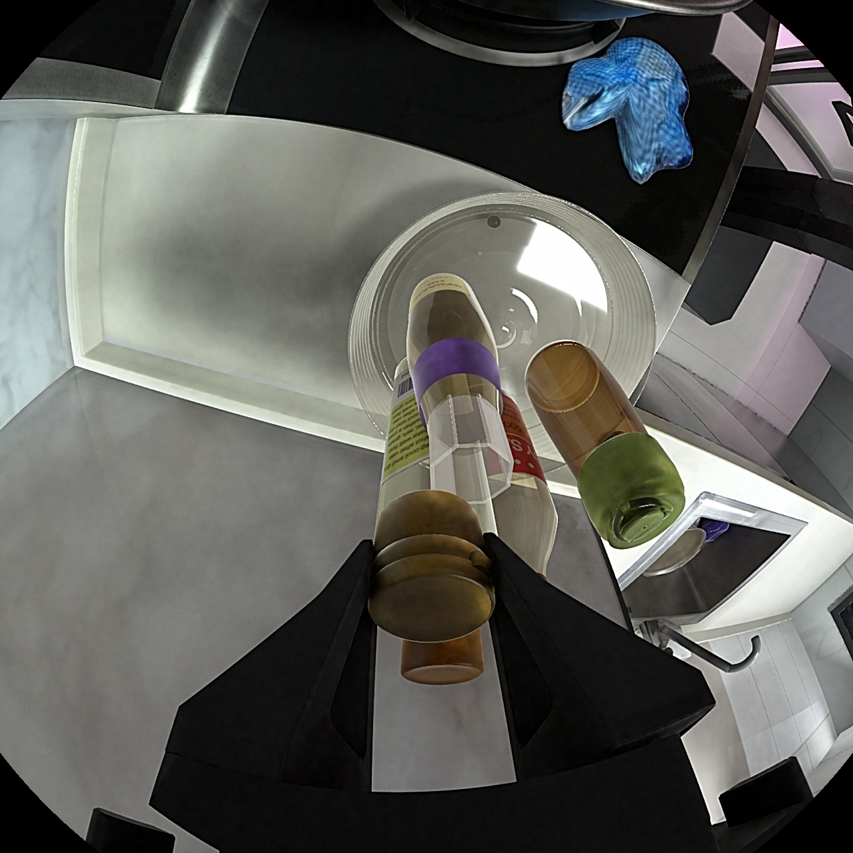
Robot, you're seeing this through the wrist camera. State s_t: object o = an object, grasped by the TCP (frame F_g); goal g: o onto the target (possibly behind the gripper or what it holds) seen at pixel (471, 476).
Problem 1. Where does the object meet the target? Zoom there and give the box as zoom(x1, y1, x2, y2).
zoom(320, 400, 610, 690)
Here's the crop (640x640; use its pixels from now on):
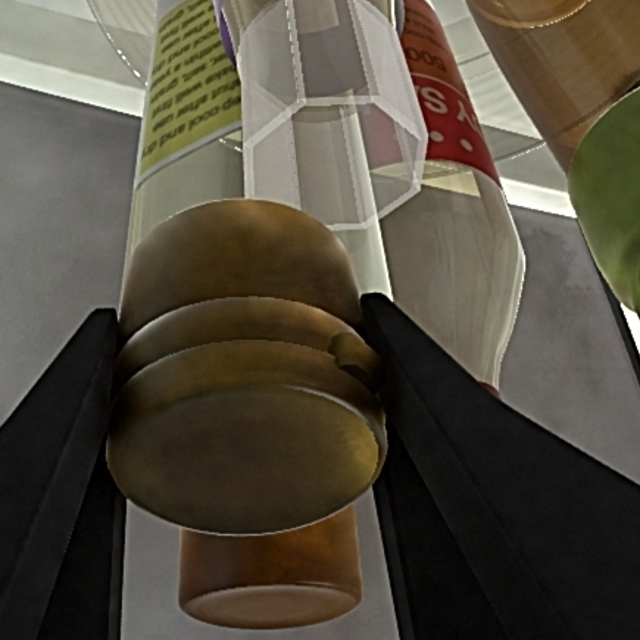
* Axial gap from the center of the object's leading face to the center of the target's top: 10 mm
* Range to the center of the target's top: 11.9 cm

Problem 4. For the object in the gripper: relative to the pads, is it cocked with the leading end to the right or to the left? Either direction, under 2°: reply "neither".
neither

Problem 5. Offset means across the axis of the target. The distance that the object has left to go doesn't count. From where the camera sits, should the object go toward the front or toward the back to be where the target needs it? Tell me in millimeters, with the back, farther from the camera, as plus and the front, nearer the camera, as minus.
-13 mm

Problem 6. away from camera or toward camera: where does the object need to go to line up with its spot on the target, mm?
toward camera, 13 mm
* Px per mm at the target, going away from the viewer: 5.0
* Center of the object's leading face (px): (239, 288)

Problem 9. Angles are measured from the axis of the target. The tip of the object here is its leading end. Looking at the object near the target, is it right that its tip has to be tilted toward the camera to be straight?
Yes
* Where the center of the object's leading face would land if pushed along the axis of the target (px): (238, 237)
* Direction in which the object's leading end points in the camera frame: [-0.03, -0.43, 0.90]

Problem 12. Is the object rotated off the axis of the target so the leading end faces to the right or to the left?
Left

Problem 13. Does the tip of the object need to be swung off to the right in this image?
Yes.
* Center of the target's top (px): (335, 169)
